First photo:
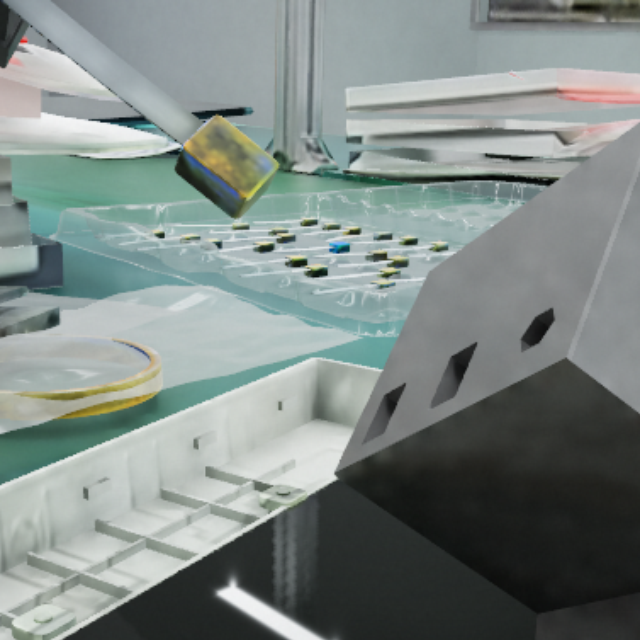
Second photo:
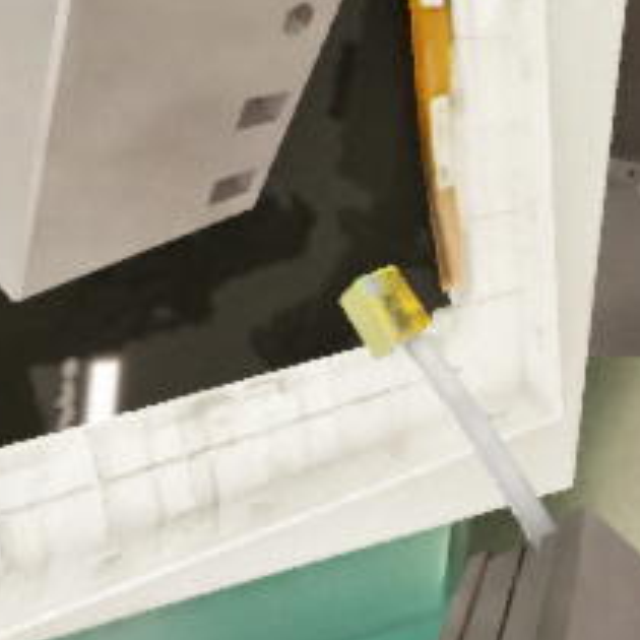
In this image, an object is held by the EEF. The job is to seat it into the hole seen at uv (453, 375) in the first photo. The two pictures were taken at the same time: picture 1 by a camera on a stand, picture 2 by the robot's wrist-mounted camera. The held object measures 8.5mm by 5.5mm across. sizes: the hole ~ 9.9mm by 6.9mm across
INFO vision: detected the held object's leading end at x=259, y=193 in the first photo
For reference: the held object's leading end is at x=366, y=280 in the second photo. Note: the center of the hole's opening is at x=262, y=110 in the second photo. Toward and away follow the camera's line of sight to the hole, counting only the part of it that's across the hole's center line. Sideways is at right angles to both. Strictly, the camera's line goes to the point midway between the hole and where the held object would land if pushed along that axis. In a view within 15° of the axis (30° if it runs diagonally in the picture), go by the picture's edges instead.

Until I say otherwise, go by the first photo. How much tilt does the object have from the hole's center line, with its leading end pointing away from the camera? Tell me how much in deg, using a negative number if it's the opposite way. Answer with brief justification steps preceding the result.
If it were straight, the object would be seen about 84° from end-on
It's seen about 98° from end-on
Its tail end leans 98 - 84 = 14° farther from the camera, so its leading end points closer to the camera
=> -14
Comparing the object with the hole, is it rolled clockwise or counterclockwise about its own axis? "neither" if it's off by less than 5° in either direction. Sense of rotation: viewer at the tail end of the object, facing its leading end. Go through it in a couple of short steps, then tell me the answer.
Across its leading end, its midline runs from x=241, y=211 to x=276, y=175
Matched to the hole, that would run from x=242, y=211 to x=276, y=175
So it's rolled about 1° clockwise
=> neither
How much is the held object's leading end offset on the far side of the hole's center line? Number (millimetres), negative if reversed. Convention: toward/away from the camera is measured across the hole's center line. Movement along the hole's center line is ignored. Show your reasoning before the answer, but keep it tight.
The first photo: leading end at x=259, y=193, hole at x=453, y=375
The second photo: leading end at x=366, y=280, hole at x=262, y=110
Let g be the gap along the axis, d the offset away from the first photo's camera, and s the offset downward in the first photo
s ≈ -4.4 mm
In the first photo it looks 36.2 mm out along the axis: 0.94 g + 0.33 d = 36.2
In the second photo it looks 8.6 mm across the axis (down is positive): 1.0 d - 0.06 s = 8.6
Solving: g = 35.6 mm, d = 8.3 mm
=> +8.3
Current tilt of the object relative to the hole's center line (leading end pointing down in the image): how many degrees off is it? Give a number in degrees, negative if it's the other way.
+3
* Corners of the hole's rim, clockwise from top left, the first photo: x=451, y=356, x=478, y=340, x=455, y=396, x=427, y=411
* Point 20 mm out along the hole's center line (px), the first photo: x=339, y=292
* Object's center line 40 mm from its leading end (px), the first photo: x=32, y=9
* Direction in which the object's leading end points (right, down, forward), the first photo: [0.78, 0.63, 0.02]
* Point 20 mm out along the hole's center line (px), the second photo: x=342, y=182
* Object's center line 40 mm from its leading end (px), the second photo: x=516, y=520
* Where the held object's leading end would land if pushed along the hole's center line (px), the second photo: x=216, y=138
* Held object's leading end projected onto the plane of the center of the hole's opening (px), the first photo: x=456, y=339
